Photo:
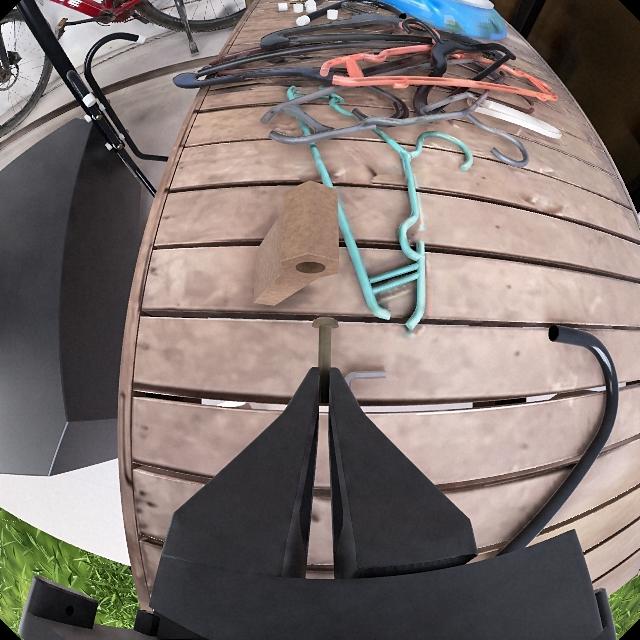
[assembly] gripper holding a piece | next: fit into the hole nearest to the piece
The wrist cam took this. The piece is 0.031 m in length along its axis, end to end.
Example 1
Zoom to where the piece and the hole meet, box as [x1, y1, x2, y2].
[230, 210, 440, 420]
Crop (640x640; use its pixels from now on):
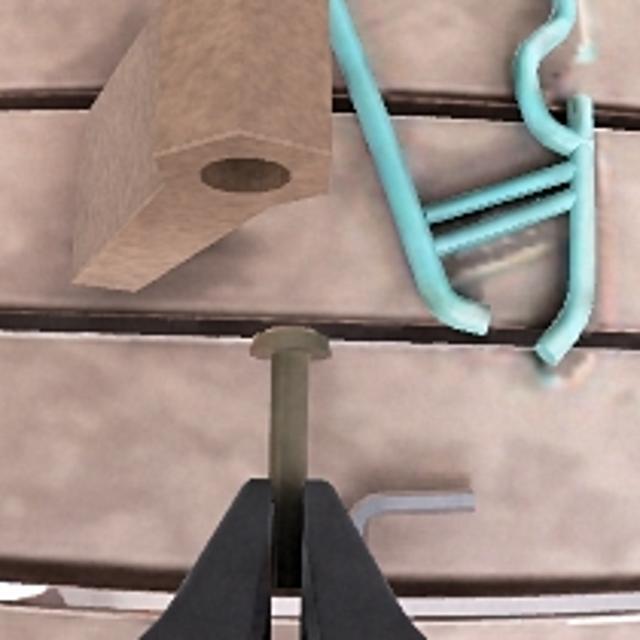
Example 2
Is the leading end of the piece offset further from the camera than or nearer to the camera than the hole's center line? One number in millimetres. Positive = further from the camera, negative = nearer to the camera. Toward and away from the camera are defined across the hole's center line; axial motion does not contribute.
-3.2
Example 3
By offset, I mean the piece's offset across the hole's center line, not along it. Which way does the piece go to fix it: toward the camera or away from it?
Away from the camera, 3.2 mm.
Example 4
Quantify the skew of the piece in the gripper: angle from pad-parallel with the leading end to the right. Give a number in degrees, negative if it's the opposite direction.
0
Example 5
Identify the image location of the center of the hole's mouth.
(245, 176)
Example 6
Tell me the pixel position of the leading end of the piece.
(290, 330)
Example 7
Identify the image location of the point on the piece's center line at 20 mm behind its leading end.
(287, 495)
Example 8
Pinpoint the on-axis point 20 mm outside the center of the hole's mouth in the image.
(242, 323)
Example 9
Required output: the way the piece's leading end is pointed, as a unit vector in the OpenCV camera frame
[0.02, -0.98, 0.21]
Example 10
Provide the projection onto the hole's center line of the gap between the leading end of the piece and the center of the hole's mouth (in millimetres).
21.6 mm
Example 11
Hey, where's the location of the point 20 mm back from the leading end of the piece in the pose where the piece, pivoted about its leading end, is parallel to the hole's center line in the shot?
(289, 495)
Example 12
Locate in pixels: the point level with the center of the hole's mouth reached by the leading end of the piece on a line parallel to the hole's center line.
(291, 167)
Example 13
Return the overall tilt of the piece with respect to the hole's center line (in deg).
1°
